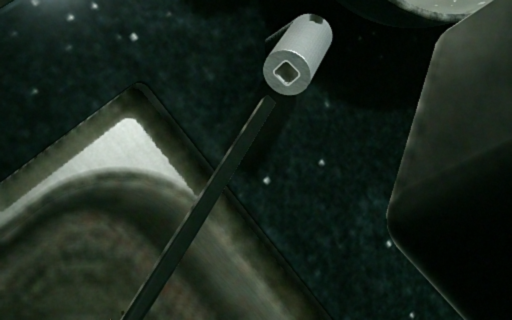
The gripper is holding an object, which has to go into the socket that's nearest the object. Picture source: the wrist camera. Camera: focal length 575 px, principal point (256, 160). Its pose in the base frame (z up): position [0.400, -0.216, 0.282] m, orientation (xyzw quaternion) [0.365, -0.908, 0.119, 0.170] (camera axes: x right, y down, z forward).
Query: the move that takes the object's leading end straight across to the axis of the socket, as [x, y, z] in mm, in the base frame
[-1.1, 1.9, -3.0]
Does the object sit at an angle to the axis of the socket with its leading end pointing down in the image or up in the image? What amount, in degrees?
down, 1°
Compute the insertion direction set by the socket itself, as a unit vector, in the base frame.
[0.00, -0.84, -0.54]
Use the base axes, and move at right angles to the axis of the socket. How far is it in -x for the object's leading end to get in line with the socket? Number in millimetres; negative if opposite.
1
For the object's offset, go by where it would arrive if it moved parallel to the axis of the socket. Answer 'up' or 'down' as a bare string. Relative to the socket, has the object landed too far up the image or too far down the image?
up
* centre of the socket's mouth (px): (286, 73)
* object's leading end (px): (268, 101)
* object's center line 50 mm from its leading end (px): (231, 160)
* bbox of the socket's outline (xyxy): [273, 60, 299, 85]
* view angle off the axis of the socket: 30°
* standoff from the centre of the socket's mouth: 36 mm
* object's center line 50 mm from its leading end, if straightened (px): (230, 161)
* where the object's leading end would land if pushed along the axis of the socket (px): (290, 67)
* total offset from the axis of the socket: 4 mm
